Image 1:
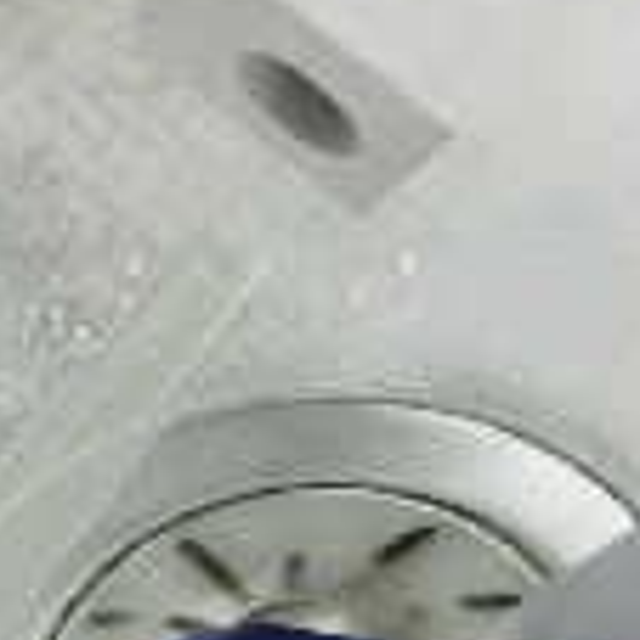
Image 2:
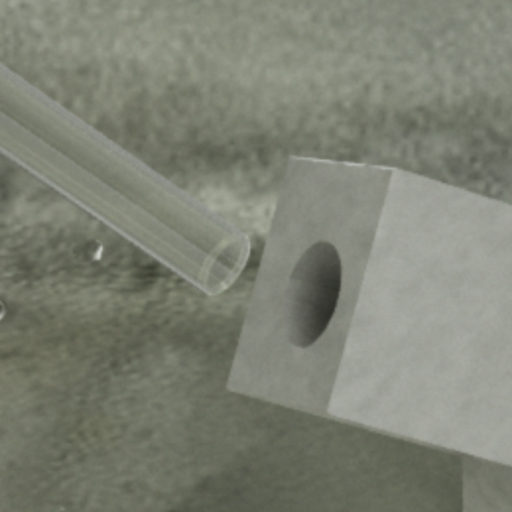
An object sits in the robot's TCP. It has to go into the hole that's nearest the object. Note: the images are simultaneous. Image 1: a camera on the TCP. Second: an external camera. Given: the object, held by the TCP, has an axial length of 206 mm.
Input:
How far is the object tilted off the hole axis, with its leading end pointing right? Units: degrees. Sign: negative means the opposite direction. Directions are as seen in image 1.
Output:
-1

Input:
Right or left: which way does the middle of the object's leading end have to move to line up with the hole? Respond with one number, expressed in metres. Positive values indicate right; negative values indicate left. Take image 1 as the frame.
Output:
-0.005

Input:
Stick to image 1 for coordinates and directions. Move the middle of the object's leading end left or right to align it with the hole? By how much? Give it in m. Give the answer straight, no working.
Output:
Left, 0.005 m

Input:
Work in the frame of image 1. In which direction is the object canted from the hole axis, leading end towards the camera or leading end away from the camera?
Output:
Away

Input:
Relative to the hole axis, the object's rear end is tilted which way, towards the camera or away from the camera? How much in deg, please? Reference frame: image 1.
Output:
Towards, 16 degrees
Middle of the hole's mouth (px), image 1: [296, 104]
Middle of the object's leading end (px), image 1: [231, 260]
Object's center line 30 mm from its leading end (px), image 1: [61, 472]
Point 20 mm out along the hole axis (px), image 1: [170, 252]
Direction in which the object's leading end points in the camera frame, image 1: [0.62, -0.69, 0.39]
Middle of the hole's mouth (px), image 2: [311, 294]
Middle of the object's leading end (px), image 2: [227, 265]
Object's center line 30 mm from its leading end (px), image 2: [61, 151]
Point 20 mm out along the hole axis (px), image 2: [190, 257]
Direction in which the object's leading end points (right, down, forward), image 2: [0.72, 0.51, 0.46]
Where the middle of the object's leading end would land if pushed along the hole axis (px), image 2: [329, 296]
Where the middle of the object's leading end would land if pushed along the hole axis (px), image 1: [336, 135]
